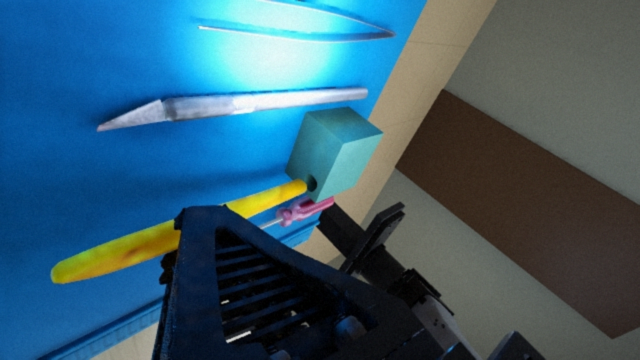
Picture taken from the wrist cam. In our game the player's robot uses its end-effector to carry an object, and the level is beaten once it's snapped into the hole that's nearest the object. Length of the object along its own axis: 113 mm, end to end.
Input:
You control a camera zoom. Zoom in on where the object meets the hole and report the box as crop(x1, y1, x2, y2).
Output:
crop(250, 130, 350, 230)
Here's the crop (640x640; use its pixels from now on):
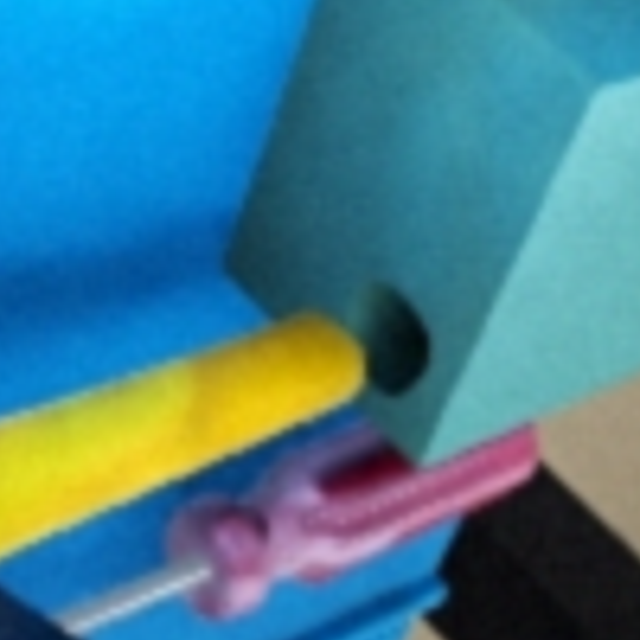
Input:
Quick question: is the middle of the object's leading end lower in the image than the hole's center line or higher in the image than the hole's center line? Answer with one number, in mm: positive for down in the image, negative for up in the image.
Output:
0
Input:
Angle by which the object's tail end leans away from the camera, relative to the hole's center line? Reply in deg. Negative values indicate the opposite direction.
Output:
-11
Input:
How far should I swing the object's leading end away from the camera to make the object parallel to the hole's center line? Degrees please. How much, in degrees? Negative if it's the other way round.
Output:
-11
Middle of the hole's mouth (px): (385, 338)
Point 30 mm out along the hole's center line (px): (127, 432)
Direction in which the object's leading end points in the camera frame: [0.54, -0.21, 0.82]
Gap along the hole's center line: 6 mm
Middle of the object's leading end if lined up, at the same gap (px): (335, 356)
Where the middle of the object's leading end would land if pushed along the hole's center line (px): (386, 335)
